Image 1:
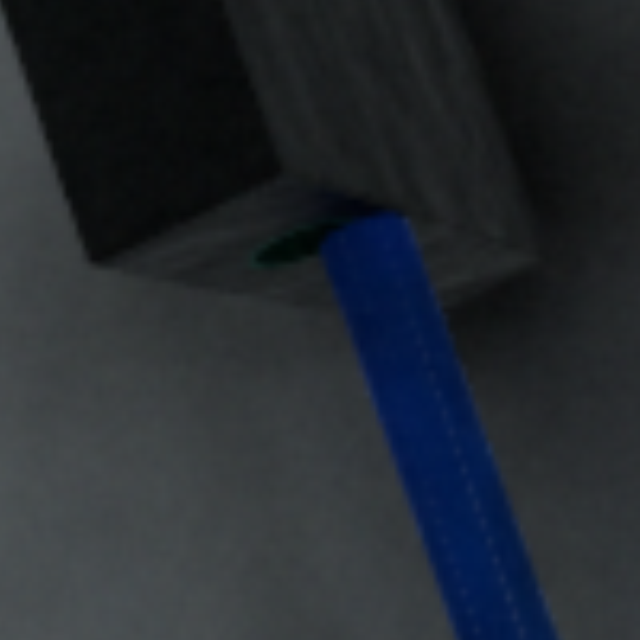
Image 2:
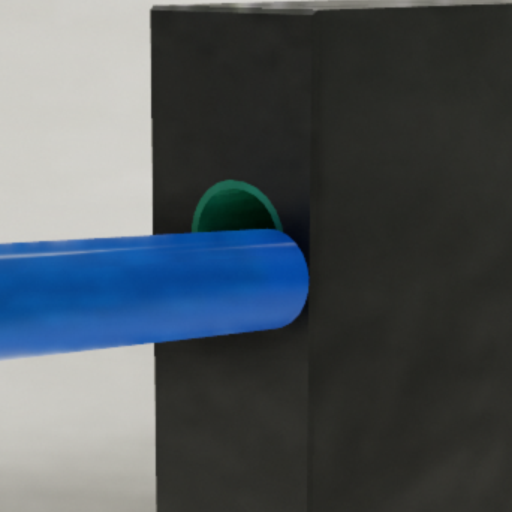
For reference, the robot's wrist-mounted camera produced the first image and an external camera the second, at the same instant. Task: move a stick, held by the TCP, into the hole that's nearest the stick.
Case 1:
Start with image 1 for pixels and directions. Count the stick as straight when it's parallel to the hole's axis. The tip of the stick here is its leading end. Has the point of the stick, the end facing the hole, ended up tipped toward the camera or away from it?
Away from it
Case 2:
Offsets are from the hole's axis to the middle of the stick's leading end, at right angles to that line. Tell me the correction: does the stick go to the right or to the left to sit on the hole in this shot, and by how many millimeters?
To the left, 5 millimeters
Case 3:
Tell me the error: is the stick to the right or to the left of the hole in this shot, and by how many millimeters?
To the right, 5 millimeters
